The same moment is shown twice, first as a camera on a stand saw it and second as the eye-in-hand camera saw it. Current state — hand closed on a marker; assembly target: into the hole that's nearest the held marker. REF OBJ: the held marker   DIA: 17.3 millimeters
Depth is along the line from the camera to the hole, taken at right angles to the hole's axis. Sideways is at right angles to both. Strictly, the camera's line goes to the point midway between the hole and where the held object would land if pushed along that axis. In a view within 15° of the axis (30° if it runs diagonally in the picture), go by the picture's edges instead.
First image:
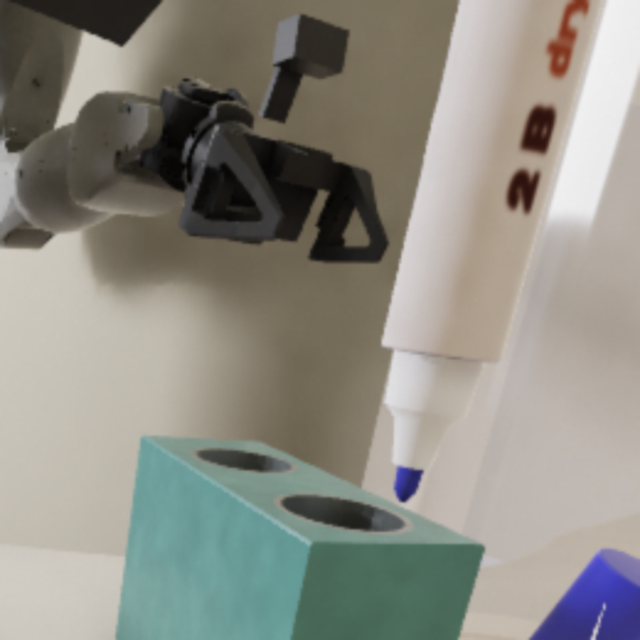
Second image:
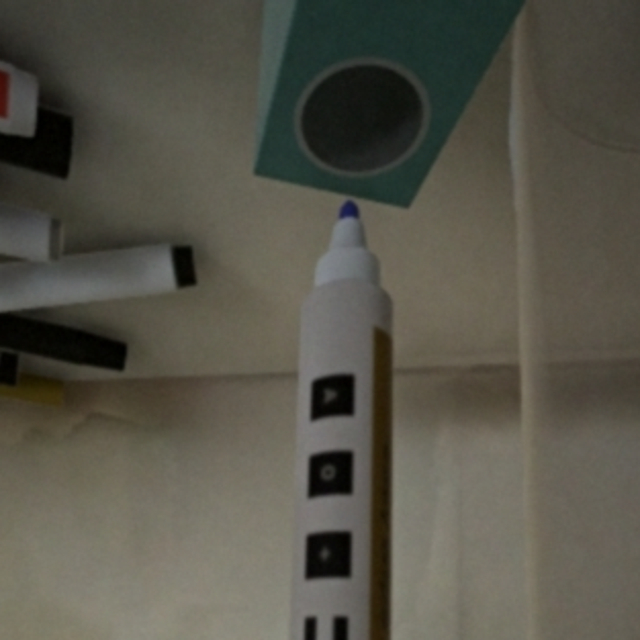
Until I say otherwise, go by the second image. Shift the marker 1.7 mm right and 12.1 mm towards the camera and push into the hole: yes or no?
Yes. It's already straight, so go ahead.
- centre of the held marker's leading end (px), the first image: (402, 501)
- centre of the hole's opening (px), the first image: (341, 512)
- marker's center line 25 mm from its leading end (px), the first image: (442, 343)
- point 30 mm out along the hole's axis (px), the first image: (380, 338)
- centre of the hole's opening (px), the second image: (361, 122)
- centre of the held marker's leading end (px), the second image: (349, 201)
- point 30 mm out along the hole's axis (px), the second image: (356, 269)
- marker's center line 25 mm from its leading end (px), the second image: (346, 315)
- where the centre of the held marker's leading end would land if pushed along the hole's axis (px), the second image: (350, 177)
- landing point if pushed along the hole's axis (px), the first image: (393, 534)
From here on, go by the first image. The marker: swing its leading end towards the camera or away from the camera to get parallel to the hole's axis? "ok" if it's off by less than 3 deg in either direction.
ok
